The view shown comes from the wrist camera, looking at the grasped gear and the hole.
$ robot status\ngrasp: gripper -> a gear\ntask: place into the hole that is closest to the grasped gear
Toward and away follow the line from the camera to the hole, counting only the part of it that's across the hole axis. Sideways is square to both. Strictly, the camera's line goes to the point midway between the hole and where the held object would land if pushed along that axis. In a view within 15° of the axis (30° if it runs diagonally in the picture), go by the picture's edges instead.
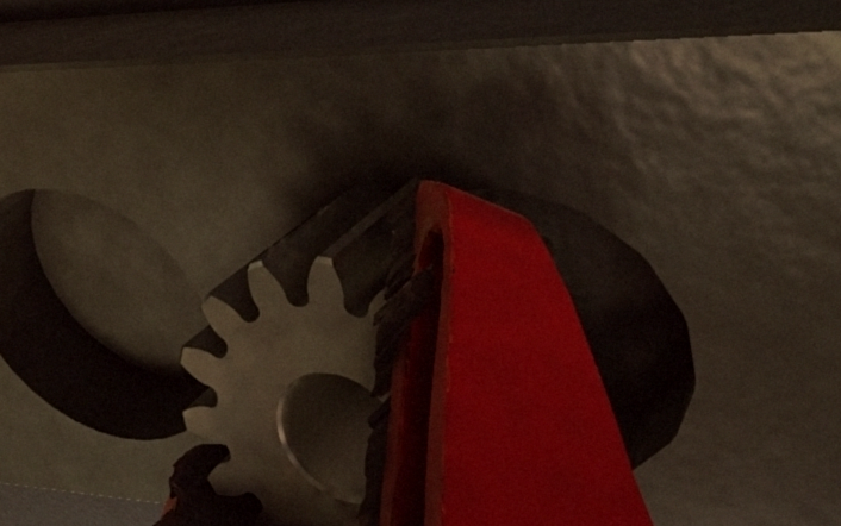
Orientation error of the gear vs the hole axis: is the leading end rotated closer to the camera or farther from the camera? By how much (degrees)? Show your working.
Leading end at (439, 327)
20 mm back along its center line: (362, 413)
If it were straight, that would be at (372, 432)
The difference has a component of 10.3 px closer to the camera
At about 6.24 px/mm, that's 10.3 / 6.24 = 1.7 mm
Its back end leans asin(1.7 / 20) = 5° that way, so its leading end points farther from the camera
So: farther, 5 deg

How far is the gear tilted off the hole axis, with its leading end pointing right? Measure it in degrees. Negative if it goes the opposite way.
6

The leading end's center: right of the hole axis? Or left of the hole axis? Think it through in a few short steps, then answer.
Leading end at (439, 327), hole at (519, 343)
Gap along the axis ≈ 4.1 mm
Pushed straight in, it lands at (451, 308)
Its miss has a component of 75.7 px left
Scale that way ≈ 7.84 px/mm
Offset = 75.7 / 7.84 = 9.7 mm
So: left

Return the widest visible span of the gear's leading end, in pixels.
339 px

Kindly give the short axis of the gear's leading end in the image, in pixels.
265 px

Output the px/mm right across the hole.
7.9

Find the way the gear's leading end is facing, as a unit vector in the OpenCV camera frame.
[0.39, -0.28, 0.87]

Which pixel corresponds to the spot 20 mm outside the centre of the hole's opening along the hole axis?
(462, 448)

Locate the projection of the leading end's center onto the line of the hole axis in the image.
(508, 362)
